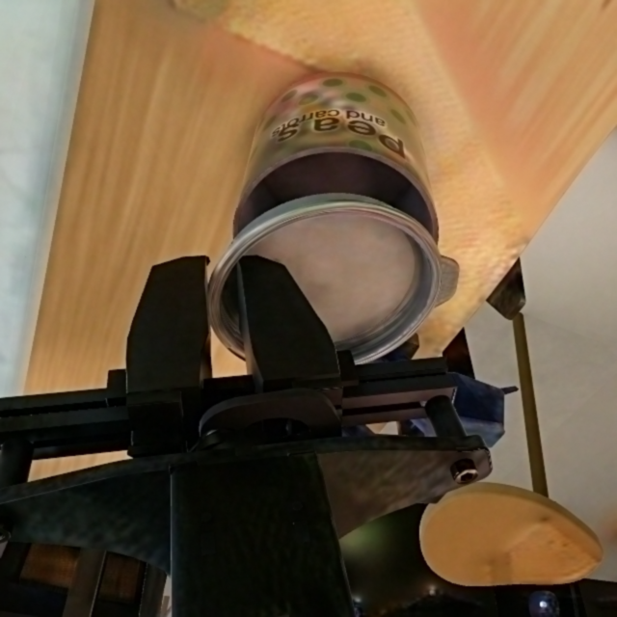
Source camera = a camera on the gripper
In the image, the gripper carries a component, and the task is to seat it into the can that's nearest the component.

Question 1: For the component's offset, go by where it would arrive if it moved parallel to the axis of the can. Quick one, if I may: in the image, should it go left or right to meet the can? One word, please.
right
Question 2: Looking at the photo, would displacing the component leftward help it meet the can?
No
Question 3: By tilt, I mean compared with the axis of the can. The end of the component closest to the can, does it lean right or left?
It leans left.
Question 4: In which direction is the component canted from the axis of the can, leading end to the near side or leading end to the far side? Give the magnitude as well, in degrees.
6° to the near side
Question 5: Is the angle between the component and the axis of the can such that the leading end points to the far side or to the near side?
near side
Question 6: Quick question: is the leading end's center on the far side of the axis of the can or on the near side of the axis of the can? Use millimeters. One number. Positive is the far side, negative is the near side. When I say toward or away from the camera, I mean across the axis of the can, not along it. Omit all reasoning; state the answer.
-1.8
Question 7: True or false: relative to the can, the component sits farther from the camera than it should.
False
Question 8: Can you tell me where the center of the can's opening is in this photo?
[334, 241]
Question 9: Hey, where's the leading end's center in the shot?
[321, 277]
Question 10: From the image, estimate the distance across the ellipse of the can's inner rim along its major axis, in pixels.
194
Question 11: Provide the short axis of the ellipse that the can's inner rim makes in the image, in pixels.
160
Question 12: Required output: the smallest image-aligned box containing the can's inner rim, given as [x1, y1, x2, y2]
[238, 153, 433, 313]
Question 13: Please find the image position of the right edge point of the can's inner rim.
[432, 245]
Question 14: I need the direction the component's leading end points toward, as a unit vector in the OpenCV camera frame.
[-0.16, -0.72, 0.68]
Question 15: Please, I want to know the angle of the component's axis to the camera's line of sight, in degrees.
45
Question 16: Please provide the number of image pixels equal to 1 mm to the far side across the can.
2.7
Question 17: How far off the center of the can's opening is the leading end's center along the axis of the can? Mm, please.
20.7 mm
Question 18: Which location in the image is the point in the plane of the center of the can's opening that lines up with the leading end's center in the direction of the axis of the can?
[323, 236]
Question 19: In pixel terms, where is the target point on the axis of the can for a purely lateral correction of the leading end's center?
[333, 283]
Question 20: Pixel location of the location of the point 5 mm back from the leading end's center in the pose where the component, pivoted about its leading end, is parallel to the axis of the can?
[321, 289]
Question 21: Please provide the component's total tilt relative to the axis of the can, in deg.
13
